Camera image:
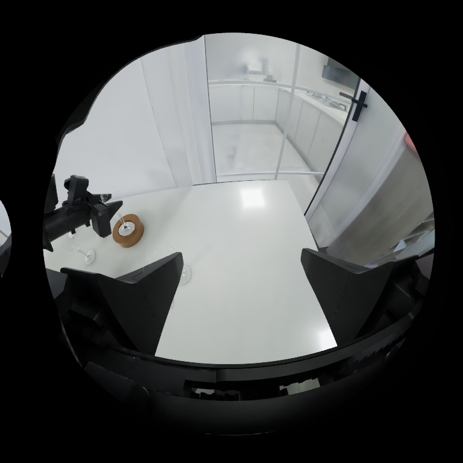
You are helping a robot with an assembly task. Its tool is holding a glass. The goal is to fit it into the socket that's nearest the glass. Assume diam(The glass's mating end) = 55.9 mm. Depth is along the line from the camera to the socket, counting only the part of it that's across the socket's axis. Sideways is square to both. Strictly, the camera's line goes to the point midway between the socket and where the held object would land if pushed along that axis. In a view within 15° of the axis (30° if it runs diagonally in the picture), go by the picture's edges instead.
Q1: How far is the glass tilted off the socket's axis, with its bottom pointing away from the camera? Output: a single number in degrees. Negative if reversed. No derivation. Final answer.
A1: 0
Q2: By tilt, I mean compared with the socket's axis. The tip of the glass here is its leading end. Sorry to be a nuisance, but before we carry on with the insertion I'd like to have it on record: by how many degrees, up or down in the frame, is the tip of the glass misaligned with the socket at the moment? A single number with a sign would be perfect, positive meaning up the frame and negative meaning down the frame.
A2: -11°
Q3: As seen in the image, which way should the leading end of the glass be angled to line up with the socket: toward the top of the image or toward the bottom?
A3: top
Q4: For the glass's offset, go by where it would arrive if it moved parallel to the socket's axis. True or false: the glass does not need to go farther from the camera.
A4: False
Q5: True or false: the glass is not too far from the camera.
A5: True
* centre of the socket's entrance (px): (125, 227)
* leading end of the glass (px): (126, 229)
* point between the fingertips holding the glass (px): (116, 199)
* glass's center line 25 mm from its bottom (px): (123, 223)
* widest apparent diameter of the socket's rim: 19 px
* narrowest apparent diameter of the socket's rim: 13 px
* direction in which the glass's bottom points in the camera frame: [-0.10, 0.63, 0.77]
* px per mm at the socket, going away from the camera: 0.2
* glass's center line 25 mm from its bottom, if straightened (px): (122, 224)
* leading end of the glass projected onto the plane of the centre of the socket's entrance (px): (127, 230)
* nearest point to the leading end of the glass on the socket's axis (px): (124, 226)
